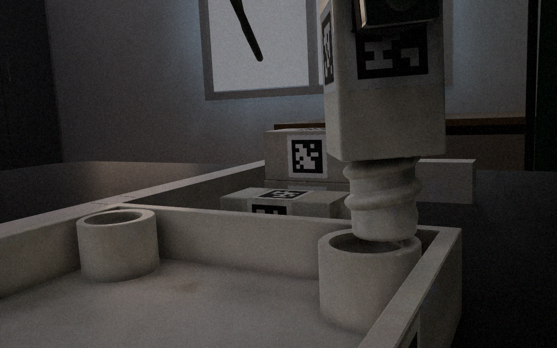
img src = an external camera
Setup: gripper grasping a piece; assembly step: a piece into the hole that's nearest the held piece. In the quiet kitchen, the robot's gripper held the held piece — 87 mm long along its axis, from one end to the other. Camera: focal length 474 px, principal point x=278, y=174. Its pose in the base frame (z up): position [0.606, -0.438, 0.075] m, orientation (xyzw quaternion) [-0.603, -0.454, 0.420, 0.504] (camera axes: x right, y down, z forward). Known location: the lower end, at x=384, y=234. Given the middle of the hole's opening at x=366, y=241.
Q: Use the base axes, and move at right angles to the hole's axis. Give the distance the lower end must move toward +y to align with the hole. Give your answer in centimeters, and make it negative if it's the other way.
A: -0.59
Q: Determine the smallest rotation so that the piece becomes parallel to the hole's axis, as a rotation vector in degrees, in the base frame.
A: [-1, 1, 0]
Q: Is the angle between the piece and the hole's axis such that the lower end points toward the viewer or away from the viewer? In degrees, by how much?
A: toward, 1°
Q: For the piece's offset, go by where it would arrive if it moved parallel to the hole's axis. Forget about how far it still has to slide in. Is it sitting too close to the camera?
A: No
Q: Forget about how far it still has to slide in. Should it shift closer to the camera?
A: Yes
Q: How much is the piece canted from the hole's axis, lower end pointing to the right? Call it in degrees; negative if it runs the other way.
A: +1
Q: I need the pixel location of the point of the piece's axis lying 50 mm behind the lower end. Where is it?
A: x=377, y=74
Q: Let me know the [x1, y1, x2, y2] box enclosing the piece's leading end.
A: [352, 226, 416, 242]
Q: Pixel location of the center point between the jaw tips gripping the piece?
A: x=375, y=48
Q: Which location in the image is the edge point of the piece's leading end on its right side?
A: x=416, y=233
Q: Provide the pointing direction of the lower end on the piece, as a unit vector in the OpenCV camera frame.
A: [0.07, 0.99, 0.12]
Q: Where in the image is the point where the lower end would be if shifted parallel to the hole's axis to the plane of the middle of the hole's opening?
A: x=384, y=240
